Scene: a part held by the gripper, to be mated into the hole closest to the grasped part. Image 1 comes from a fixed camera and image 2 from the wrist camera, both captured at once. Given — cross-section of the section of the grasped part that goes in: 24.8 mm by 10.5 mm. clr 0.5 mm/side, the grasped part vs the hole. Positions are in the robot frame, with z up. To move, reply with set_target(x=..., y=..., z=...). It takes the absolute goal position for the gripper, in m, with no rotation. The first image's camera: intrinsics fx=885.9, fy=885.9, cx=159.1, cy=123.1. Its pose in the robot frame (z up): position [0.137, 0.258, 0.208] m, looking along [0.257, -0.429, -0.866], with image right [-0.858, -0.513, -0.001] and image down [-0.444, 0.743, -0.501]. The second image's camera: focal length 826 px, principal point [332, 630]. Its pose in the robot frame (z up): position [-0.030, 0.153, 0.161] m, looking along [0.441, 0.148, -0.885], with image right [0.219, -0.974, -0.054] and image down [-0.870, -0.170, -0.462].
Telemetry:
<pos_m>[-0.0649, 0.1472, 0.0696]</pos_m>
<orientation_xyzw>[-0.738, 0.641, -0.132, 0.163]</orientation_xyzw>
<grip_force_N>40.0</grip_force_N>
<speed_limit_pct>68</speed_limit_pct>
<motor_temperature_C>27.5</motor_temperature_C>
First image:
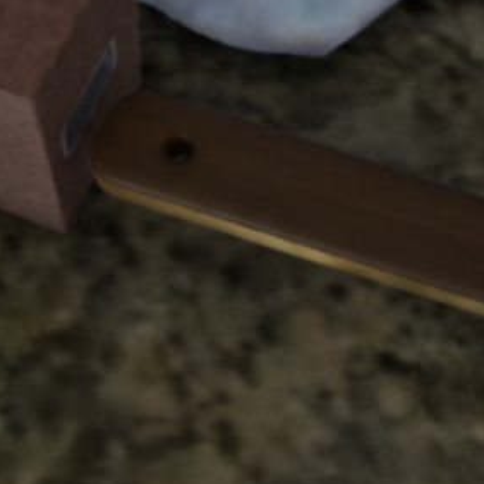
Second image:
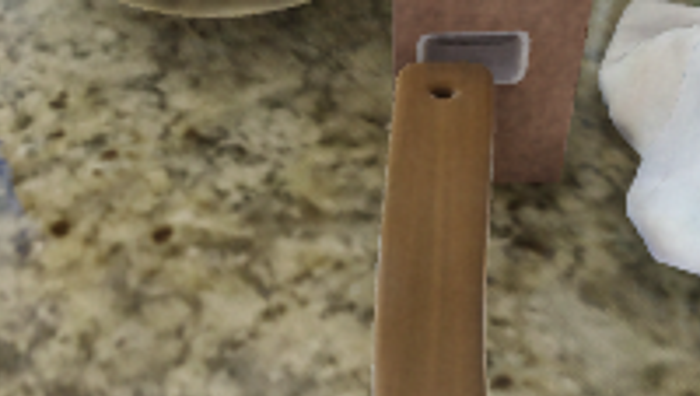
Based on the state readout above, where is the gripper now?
[-0.0649, 0.1472, 0.0696]
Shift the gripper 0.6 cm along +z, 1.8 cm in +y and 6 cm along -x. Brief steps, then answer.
Now at [-0.0649, 0.1472, 0.0696]
Move by [-0.0600, 0.0180, 0.0060]
x: -0.0649 - 0.0600 = -0.1249
y: 0.1472 + 0.0180 = 0.1652
z: 0.0696 + 0.0060 = 0.0756
Final answer: set_target(x=-0.1249, y=0.1652, z=0.0756)
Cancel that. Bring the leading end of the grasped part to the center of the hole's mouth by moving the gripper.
set_target(x=-0.0579, y=0.1411, z=0.0710)
